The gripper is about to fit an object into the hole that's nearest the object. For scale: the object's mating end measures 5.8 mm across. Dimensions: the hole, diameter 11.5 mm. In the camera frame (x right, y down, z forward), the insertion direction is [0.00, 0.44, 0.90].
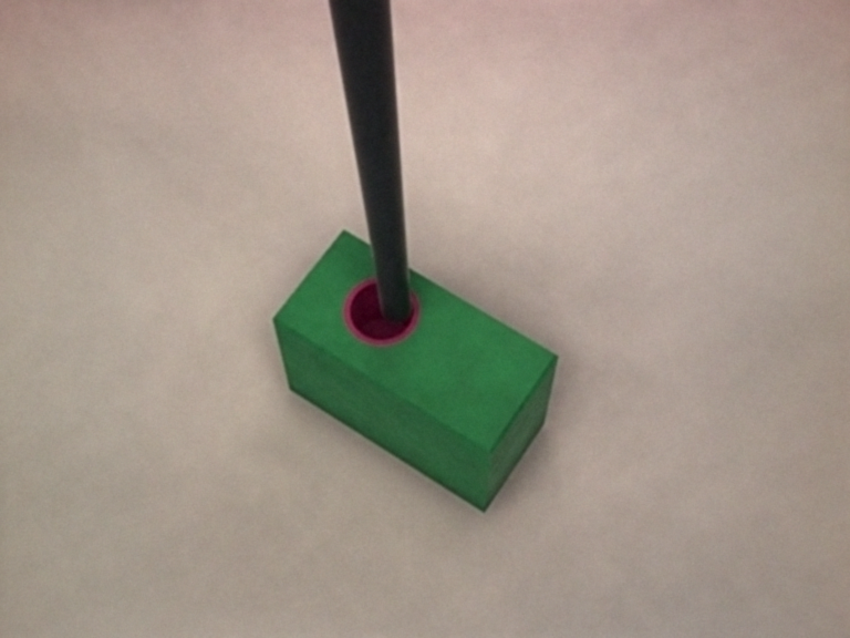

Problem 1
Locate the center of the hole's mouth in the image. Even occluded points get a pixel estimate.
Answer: [381, 310]
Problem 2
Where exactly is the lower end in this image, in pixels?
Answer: [396, 312]
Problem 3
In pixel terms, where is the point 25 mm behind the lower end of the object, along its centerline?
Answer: [387, 234]
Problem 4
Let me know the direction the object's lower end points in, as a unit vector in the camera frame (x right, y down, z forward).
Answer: [0.04, 0.51, 0.86]
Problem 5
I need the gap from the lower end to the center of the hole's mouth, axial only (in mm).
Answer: 1.1
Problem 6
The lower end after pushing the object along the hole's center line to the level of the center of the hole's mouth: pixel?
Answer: [397, 315]
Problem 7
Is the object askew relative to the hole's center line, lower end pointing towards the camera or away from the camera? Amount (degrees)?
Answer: 4.7° towards
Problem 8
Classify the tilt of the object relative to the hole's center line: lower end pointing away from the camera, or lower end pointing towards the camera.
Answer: Towards
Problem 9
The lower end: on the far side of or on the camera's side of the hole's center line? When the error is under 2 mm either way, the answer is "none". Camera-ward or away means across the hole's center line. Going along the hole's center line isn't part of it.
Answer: none
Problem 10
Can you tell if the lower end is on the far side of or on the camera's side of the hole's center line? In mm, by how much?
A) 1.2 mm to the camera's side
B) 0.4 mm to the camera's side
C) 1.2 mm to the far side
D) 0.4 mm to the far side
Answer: A
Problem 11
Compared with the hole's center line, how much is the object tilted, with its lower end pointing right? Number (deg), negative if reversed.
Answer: 2.0
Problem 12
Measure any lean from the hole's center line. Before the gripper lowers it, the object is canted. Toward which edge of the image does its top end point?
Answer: Left
